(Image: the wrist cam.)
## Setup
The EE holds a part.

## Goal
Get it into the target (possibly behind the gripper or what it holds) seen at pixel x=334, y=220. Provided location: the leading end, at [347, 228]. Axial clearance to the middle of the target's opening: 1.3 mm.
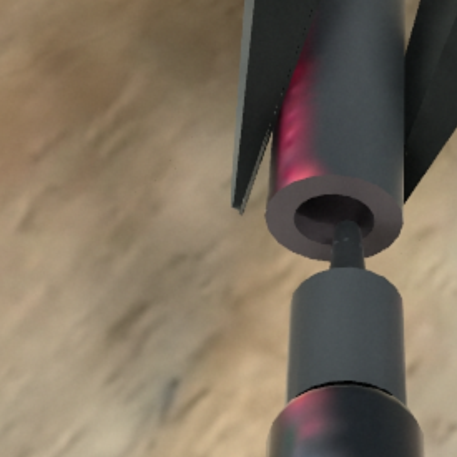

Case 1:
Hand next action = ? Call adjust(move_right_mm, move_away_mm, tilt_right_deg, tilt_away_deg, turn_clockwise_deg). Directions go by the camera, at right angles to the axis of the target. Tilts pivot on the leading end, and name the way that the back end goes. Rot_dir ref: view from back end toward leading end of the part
adjust(-1.5, 0.3, -1, 10, 0)
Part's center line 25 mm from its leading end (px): [345, 401]
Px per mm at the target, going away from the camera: 5.7
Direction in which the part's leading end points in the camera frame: [0.00, -0.71, 0.70]
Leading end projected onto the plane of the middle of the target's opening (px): [347, 219]
